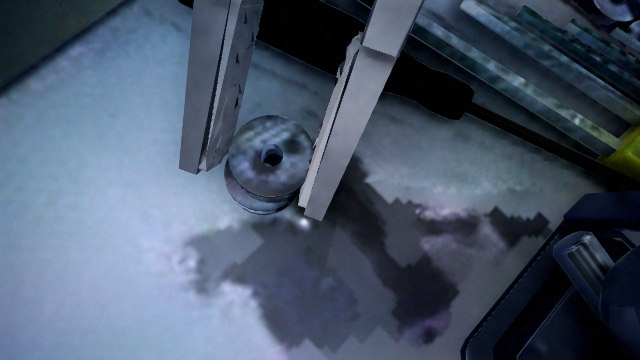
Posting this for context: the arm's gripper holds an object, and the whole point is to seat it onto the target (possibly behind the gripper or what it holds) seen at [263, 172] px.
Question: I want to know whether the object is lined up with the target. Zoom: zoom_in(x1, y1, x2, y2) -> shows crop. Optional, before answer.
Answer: zoom_in(170, 60, 370, 260)
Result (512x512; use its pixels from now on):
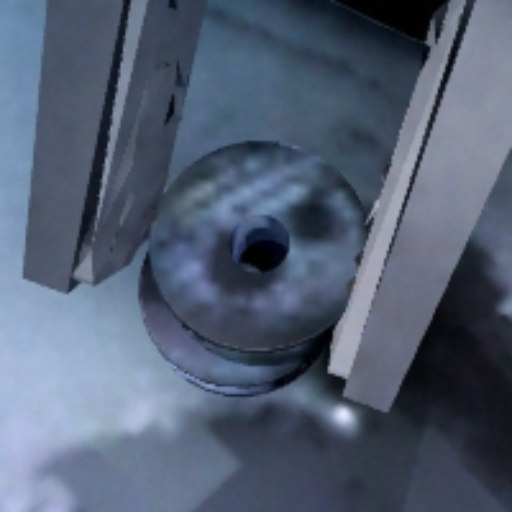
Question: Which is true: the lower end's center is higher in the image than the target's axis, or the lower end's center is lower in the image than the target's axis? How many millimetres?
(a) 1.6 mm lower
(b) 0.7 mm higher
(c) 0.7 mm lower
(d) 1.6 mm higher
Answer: d
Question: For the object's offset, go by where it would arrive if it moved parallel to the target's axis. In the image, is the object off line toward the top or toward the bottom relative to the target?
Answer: Toward the top
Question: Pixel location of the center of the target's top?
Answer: (239, 288)
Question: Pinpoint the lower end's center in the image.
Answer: (266, 266)
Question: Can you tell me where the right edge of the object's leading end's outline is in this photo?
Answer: (368, 267)
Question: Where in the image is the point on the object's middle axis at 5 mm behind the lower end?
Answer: (262, 254)
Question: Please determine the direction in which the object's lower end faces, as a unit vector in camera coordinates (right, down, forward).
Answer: [-0.04, 0.22, 0.98]
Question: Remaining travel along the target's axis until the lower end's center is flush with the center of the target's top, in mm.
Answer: Hard to tell when looking along the axis: roughly 0 to 12 mm. A look from the side would help.
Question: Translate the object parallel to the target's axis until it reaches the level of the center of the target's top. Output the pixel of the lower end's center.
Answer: (266, 275)
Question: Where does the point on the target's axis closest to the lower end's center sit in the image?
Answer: (238, 280)
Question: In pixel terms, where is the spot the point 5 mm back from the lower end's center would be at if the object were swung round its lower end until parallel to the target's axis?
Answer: (265, 254)
